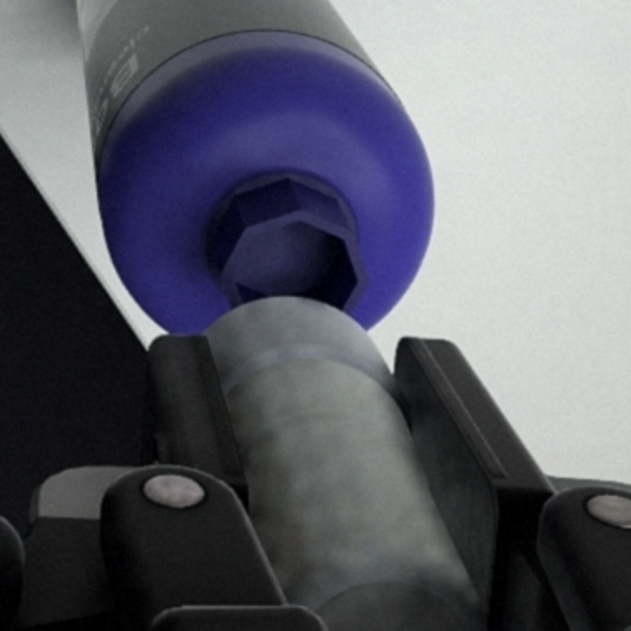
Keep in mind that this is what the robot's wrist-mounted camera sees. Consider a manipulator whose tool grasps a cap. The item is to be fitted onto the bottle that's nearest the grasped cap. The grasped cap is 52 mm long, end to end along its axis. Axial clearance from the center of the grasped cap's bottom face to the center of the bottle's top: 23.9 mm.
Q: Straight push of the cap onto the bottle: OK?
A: Not yet. Swing the cap's rear end 6° farther from the camera, pivoting on its leading end. Move the cap 6.2 mm right and 1.3 mm closer to the camera. Then slide it straight on.
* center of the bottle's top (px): (294, 278)
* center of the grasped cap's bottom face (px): (281, 395)
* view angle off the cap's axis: 26°
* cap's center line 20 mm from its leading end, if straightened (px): (313, 497)
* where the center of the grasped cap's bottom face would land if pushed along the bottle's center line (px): (252, 301)
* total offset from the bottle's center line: 6.3 mm
